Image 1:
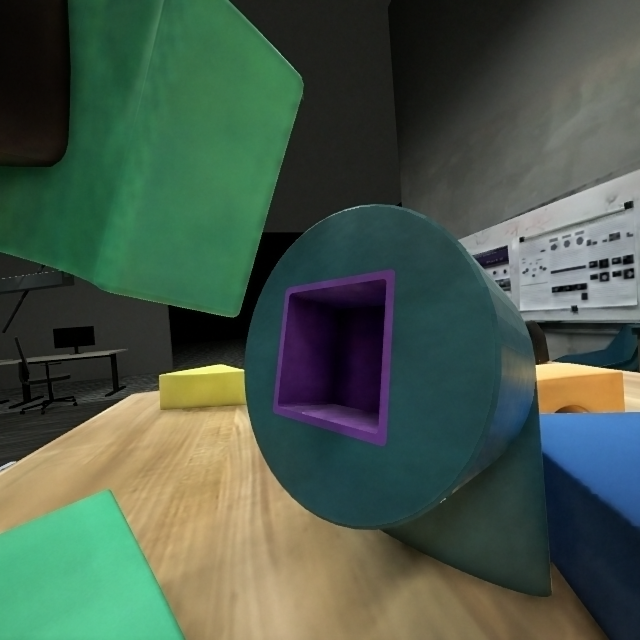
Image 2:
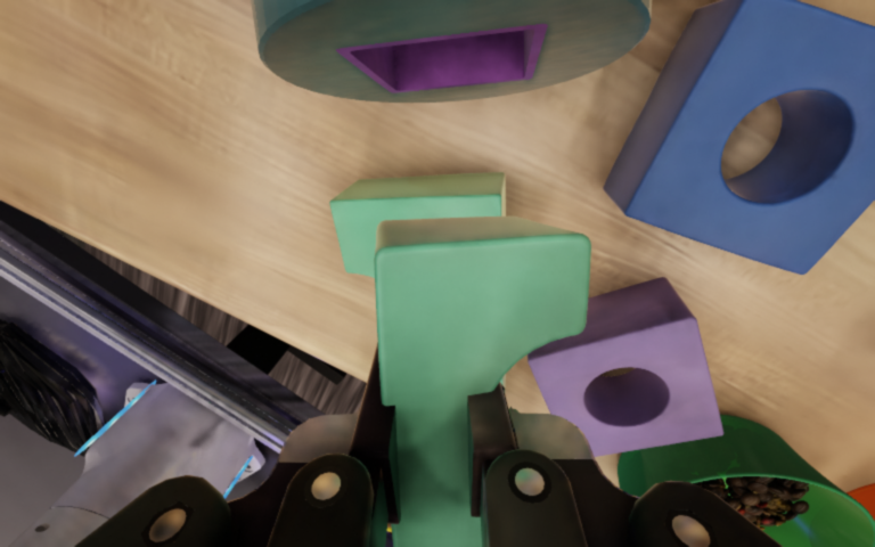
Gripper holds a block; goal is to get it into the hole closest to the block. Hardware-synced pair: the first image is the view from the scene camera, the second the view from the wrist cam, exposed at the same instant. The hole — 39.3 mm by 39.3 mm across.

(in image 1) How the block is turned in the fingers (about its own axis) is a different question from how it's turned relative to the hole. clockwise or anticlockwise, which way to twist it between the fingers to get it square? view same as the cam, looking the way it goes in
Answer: anticlockwise
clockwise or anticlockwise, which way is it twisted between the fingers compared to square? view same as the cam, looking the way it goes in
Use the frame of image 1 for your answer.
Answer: clockwise
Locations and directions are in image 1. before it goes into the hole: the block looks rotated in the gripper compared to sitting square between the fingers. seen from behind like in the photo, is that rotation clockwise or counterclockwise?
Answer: clockwise
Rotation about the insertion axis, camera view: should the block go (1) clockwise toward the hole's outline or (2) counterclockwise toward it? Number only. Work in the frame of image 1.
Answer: 2
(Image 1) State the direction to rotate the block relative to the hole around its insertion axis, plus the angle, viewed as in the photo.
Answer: counterclockwise, 17°
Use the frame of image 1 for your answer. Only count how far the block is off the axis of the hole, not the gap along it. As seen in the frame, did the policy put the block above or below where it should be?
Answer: Above
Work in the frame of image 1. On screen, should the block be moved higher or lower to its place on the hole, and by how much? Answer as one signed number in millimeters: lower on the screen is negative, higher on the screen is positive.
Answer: -26 mm
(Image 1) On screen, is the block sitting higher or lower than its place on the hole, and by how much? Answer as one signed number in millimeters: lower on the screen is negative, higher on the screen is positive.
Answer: +26 mm
